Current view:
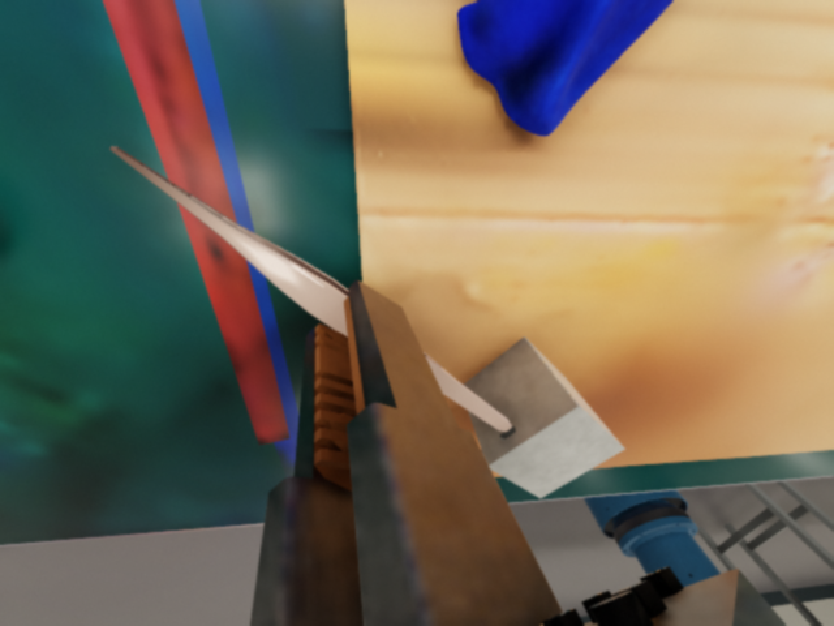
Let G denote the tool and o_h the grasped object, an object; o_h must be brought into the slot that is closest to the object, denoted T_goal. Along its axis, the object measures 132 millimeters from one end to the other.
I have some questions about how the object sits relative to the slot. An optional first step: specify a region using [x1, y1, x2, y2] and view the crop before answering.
[430, 350, 570, 490]
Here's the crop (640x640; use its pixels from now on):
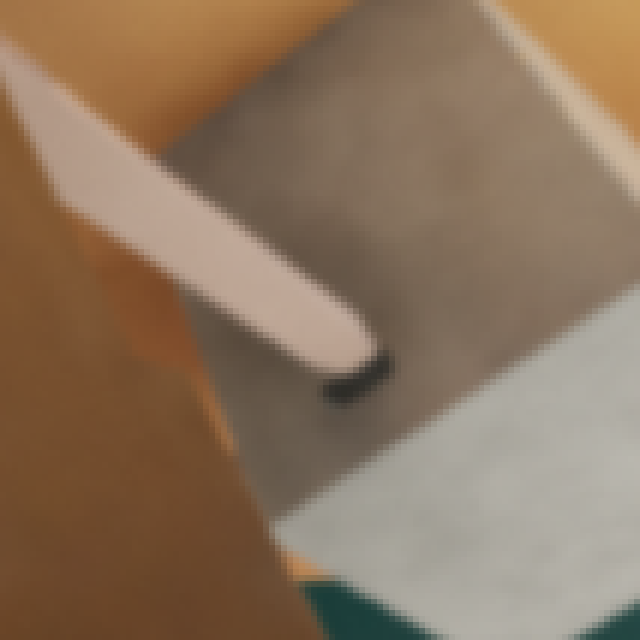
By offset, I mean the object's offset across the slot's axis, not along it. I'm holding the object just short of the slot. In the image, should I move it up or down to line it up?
down
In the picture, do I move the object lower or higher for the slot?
Move it lower in the picture.
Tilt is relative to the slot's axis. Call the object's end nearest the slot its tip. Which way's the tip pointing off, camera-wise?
Toward the camera.
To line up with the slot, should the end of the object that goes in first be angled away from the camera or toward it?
away
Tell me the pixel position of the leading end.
(356, 356)
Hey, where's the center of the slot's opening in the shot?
(356, 380)
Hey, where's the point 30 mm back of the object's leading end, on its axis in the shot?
(105, 178)
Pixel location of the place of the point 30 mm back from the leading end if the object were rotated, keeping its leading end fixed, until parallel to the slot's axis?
(118, 187)
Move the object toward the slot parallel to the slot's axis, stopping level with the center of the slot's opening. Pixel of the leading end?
(366, 363)
